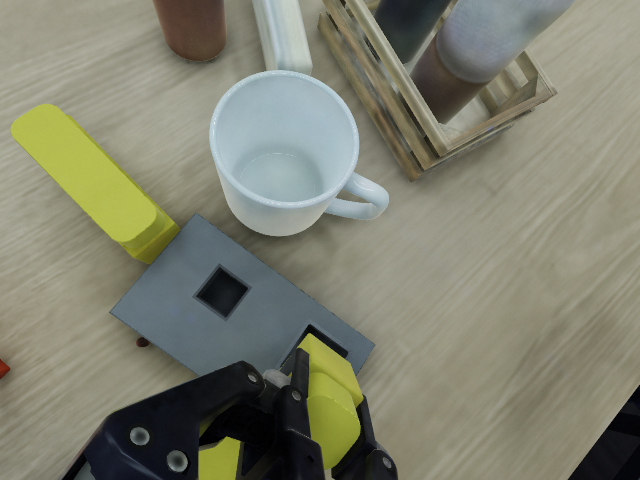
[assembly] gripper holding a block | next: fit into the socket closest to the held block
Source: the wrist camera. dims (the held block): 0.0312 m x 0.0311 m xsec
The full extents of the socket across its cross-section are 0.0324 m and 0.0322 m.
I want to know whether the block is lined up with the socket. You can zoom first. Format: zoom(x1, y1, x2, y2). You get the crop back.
zoom(240, 300, 400, 460)
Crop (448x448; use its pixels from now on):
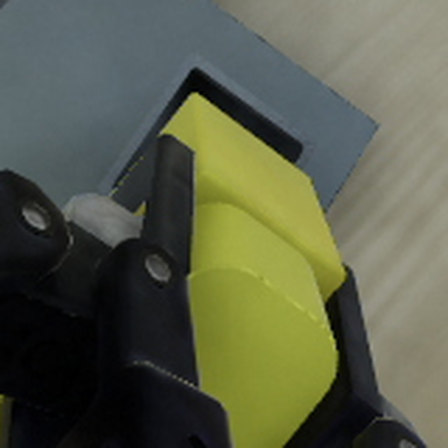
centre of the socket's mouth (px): [210, 166]
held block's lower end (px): [205, 194]
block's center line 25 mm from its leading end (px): [214, 256]
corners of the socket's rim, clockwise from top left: [194, 64], [305, 146], [226, 271], [110, 187]
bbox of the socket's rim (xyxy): [110, 64, 305, 271]
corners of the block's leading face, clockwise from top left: [193, 89], [312, 179], [217, 298], [97, 210]
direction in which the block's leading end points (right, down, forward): [-0.08, -0.07, 0.99]
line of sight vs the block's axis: 24°
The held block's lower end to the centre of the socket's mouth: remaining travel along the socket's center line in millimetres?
Hard to tell from nearly end-on: roughly 7 to 31 mm. A side view would help.
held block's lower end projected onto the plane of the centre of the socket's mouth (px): [188, 177]
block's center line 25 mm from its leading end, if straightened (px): [229, 218]
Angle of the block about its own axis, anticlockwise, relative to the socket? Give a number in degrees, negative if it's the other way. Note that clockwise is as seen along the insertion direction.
-1
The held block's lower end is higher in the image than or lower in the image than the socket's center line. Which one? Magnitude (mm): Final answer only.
2.2 mm lower
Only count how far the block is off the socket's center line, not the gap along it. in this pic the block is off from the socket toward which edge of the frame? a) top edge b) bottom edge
b
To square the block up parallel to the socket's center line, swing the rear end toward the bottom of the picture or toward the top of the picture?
up
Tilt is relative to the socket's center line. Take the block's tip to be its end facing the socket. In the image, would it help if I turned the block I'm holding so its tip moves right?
No
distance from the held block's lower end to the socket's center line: 5.4 mm
